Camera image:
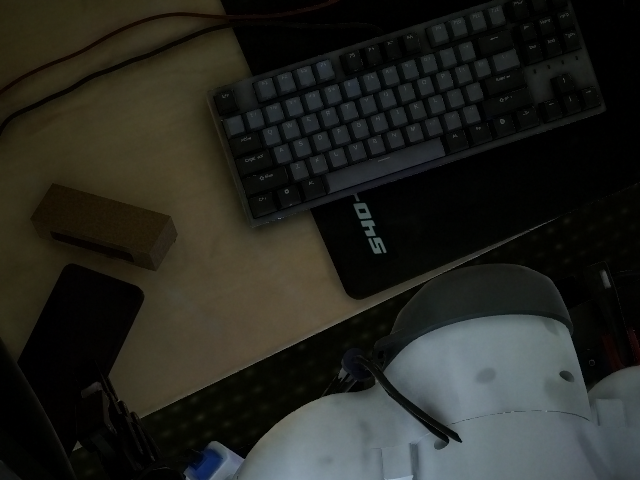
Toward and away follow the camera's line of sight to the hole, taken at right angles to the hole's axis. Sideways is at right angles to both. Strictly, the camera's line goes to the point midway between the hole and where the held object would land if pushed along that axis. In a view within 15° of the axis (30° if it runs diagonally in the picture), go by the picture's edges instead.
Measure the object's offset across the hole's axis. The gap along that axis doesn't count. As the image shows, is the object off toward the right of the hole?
Yes
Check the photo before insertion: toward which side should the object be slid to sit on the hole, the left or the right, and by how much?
The left, 25.1 mm
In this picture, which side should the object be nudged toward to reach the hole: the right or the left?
It should be nudged toward the left.
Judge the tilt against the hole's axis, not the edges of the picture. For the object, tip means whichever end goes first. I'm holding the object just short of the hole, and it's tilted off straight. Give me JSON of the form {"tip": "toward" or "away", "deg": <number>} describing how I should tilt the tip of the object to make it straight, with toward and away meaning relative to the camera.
{"tip": "away", "deg": 15}
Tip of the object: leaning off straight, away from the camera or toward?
Toward
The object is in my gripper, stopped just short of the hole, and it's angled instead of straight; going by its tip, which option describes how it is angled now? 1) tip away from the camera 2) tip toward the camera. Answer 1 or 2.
2
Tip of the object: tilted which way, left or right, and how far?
5° to the left
